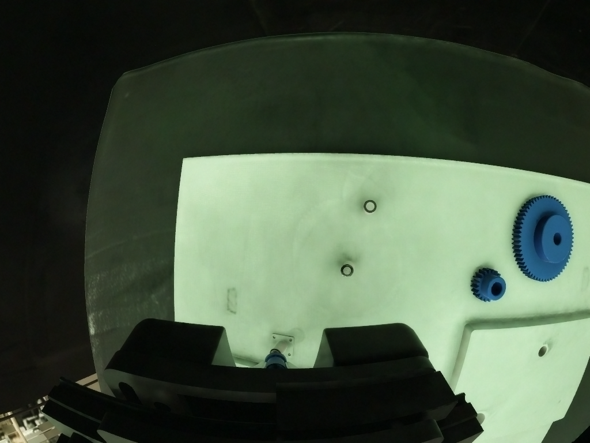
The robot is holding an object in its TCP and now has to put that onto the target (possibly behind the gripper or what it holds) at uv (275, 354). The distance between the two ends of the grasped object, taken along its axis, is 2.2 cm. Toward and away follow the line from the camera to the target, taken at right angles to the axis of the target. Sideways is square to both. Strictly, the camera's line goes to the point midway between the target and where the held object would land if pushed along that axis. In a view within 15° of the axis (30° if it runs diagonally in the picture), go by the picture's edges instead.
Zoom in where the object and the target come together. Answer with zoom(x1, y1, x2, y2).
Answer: zoom(220, 320, 320, 420)
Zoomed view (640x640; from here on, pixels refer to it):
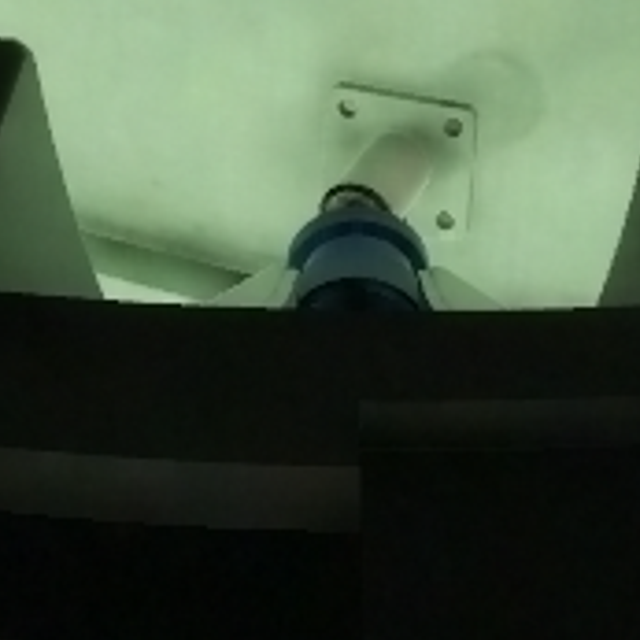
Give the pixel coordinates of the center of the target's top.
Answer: (354, 219)
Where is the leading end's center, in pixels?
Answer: (358, 264)
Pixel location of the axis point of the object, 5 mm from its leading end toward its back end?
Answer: (357, 287)
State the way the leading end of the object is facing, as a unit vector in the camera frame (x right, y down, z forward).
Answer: [-0.06, 0.05, 1.00]
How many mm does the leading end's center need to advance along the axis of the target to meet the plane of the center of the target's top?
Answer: 9.7 mm
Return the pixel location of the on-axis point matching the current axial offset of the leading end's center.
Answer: (324, 259)
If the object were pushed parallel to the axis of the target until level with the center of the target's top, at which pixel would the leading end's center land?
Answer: (387, 224)
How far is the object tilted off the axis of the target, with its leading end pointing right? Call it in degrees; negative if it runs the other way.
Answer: -15.4
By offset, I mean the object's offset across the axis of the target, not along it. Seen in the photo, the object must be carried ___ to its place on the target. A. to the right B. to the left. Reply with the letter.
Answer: B
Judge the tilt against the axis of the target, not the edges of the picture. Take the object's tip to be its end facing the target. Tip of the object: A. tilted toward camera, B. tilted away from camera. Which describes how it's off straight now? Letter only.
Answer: B
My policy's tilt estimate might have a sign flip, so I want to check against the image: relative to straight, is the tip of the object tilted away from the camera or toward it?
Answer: The tip is tilted away from the camera.
